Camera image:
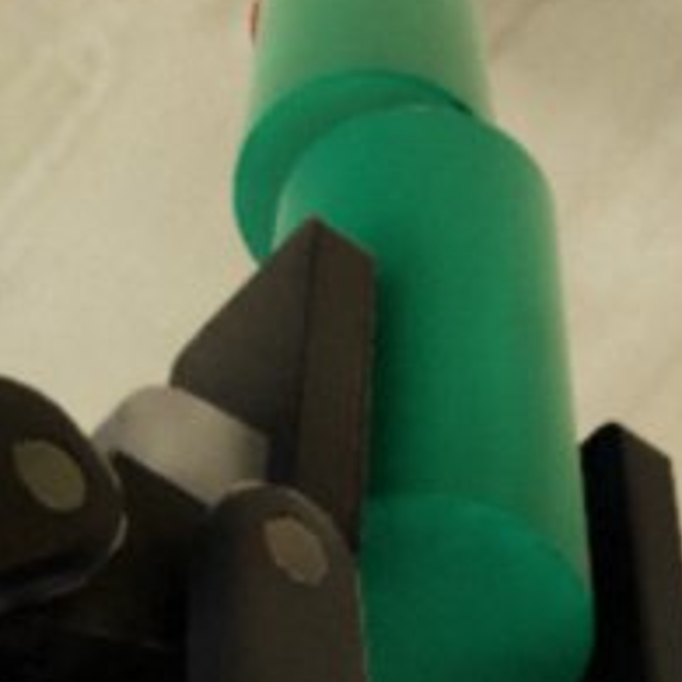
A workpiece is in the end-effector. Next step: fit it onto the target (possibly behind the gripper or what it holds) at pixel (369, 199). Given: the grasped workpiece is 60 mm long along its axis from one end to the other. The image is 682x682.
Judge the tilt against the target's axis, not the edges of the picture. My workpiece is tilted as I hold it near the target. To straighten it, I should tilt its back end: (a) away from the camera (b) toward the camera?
b
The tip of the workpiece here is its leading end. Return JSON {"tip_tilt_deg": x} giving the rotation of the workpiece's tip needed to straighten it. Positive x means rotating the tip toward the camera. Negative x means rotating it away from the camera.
{"tip_tilt_deg": -7}
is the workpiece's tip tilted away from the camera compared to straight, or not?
no
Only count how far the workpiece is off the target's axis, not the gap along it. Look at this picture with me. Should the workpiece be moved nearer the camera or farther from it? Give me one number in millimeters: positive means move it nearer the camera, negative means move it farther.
+1 mm
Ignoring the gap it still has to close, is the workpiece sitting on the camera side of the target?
No
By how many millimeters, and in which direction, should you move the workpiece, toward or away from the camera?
1 mm toward the camera
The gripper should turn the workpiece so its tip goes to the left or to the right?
So the tip goes to the left.
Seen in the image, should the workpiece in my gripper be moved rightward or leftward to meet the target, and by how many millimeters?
Leftward, 5 mm
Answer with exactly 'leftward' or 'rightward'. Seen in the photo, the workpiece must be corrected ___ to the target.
leftward
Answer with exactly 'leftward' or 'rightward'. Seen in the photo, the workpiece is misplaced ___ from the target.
rightward
